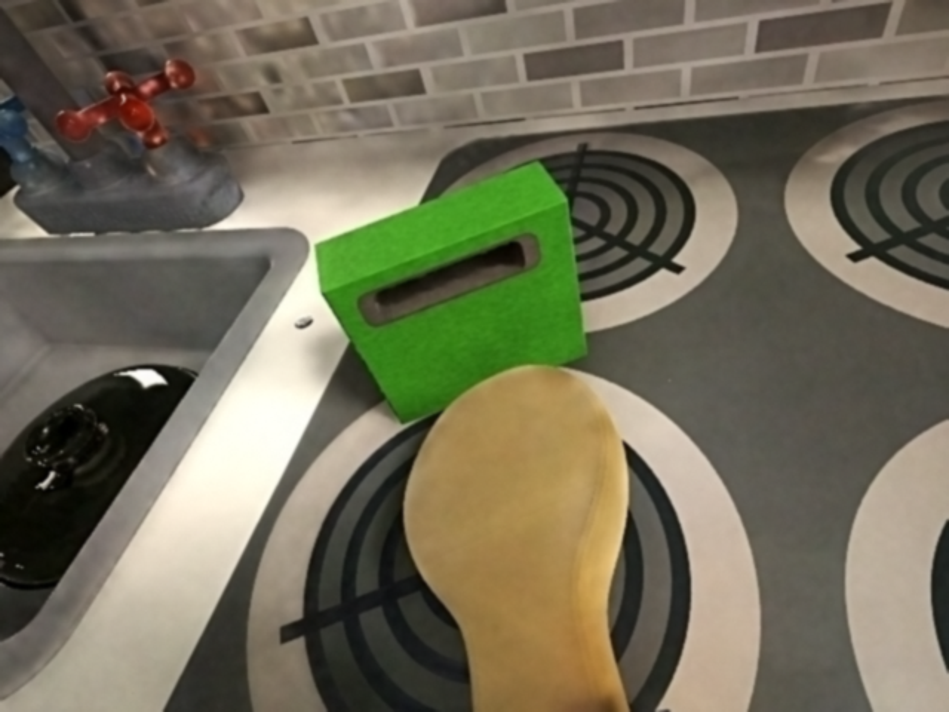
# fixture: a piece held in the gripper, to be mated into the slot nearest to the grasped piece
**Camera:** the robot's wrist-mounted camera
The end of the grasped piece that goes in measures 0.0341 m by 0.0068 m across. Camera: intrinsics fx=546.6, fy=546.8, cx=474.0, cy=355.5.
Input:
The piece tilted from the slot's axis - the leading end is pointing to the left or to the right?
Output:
right
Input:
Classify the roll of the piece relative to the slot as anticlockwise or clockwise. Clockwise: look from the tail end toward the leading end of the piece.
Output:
anticlockwise
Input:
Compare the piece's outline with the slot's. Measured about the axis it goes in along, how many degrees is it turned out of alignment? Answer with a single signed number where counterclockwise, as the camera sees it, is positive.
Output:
+13 degrees
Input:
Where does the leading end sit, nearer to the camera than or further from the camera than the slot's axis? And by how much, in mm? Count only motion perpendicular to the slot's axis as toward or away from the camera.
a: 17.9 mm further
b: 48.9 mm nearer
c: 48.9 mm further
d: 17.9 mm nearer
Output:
a
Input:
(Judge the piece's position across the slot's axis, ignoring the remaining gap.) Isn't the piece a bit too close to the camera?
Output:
No
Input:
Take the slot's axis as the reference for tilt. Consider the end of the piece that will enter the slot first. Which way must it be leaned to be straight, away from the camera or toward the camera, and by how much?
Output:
Toward the camera, 14°
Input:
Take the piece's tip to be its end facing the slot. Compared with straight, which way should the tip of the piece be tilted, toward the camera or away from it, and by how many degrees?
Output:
Toward the camera, 14°
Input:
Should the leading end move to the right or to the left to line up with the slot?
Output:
left
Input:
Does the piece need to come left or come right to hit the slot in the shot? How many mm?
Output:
Left, 0.7 mm
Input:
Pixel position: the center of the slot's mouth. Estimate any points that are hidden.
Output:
(450, 281)
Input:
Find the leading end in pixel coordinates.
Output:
(494, 382)
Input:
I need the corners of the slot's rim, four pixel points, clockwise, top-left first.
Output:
(370, 294), (520, 238), (527, 268), (384, 322)
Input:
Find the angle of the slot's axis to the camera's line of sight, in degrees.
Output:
39°
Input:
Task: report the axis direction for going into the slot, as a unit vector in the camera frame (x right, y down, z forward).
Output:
[-0.27, -0.69, 0.68]
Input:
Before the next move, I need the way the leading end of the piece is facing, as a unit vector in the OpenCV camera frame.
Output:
[-0.07, -0.56, 0.82]
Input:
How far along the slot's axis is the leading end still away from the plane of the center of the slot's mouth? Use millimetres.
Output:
18.4 mm
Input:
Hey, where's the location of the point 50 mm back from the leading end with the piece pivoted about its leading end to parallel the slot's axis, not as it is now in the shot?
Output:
(579, 592)
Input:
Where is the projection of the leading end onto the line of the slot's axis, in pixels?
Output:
(471, 333)
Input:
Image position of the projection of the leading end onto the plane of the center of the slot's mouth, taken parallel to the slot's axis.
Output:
(473, 330)
